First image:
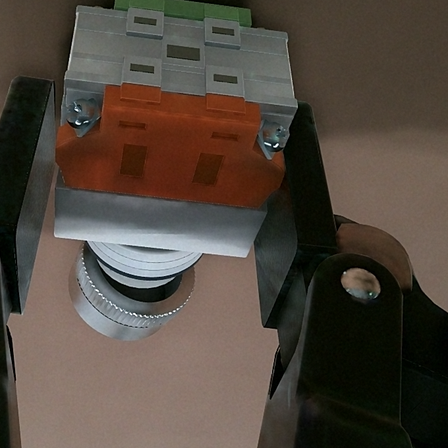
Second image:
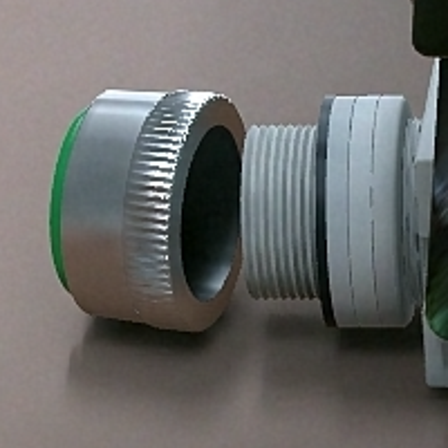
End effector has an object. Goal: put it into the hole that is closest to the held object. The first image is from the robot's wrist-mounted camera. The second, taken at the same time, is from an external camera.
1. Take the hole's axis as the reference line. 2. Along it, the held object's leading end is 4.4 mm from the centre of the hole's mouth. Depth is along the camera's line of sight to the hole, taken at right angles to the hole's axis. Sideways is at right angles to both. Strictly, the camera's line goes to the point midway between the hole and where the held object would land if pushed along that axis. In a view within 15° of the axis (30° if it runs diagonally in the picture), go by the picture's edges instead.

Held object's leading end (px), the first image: [140, 249]
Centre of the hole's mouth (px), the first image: [140, 262]
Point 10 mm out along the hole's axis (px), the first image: [156, 238]
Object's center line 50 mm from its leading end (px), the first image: [178, 77]
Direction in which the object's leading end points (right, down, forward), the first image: [-0.11, 0.57, 0.81]
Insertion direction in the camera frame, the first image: [-0.34, 0.54, 0.77]
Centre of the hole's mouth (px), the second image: [211, 213]
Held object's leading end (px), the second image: [251, 212]
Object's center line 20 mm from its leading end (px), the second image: [419, 211]
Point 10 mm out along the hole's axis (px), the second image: [290, 221]
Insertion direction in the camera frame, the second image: [-0.90, -0.07, 0.42]
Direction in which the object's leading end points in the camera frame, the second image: [-0.98, 0.02, 0.22]
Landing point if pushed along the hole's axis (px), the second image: [216, 208]
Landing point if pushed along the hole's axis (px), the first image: [133, 259]
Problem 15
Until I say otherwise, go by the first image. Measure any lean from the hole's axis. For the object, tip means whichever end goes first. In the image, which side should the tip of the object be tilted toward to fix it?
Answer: Left
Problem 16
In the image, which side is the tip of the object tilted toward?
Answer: Right
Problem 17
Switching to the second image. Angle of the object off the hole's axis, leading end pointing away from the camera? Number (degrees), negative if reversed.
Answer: -12.2
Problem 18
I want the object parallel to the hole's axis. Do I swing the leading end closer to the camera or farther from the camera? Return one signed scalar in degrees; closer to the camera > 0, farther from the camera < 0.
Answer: -12.2
